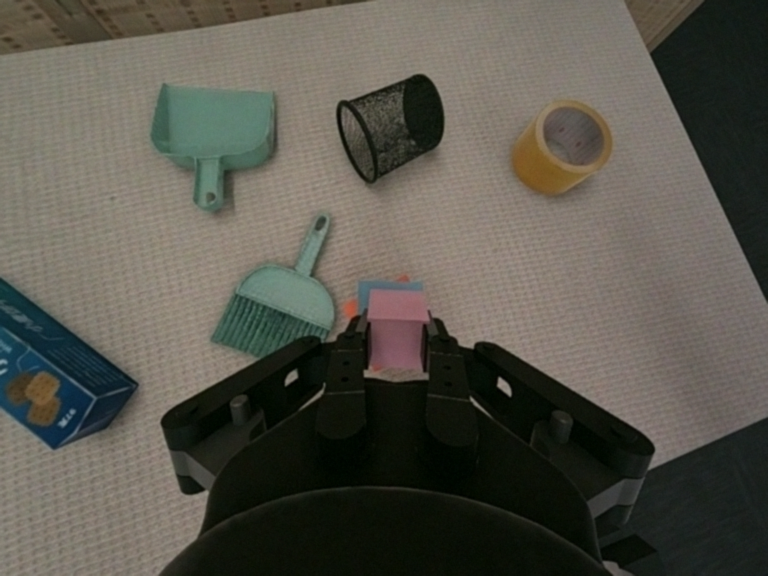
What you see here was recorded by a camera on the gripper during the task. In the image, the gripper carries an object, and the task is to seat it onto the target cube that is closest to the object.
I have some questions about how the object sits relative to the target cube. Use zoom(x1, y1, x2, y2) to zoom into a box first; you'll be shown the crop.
zoom(330, 240, 480, 390)
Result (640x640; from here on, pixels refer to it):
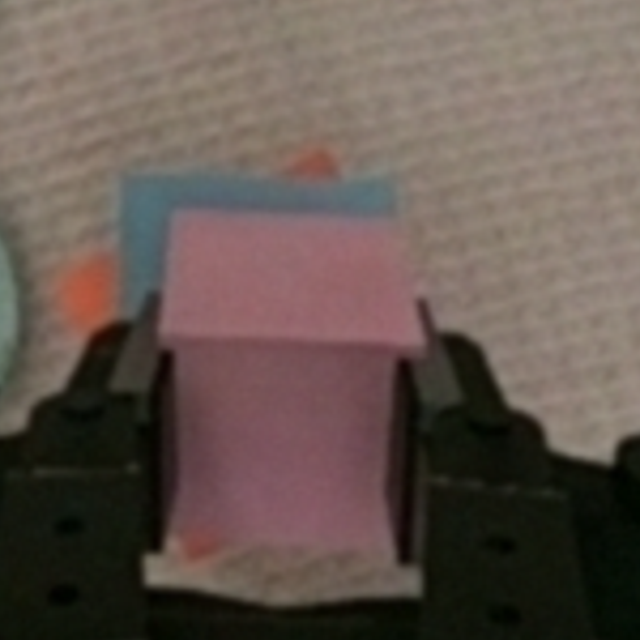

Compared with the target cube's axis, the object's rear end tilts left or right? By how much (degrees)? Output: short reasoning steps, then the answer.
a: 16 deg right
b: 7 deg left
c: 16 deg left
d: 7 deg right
Leading end at (283, 309)
30 mm back along its center line: (280, 424)
If it were straight, that would be at (310, 297)
The difference has a component of 25.6 px left
At about 7.28 px/mm, that's 25.6 / 7.28 = 3.5 mm
Its rear end leans asin(3.5 / 30) = 7° that way, so its leading end points right
Answer: b

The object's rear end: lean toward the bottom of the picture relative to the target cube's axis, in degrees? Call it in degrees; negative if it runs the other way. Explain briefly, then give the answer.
Leading end at (283, 309)
30 mm back along its center line: (280, 424)
If it were straight, that would be at (310, 297)
The difference has a component of 126.5 px toward the bottom of the picture
At about 7.42 px/mm, that's 126.5 / 7.42 = 17.0 mm
Its rear end leans asin(17.0 / 30) = 35° that way, so its leading end points toward the top of the picture
Answer: 35

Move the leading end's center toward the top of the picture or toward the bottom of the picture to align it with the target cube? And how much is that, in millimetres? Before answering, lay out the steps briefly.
Leading end at (283, 309), target cube at (258, 316)
Gap along the axis ≈ 15.0 mm
Pushed straight on, it lands at (272, 313)
Its miss has a component of 2.9 px toward the top of the picture
Scale that way ≈ 5.66 px/mm
Offset = 2.9 / 5.66 = 0.5 mm
Answer: 0.5 mm down
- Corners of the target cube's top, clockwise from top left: (119, 171), (398, 180), (400, 464), (109, 461)
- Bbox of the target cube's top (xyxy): [109, 171, 400, 464]
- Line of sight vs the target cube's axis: 6 deg
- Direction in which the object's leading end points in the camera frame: [0.06, -0.44, 0.90]
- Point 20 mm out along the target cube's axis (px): (270, 310)
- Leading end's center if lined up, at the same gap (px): (267, 312)
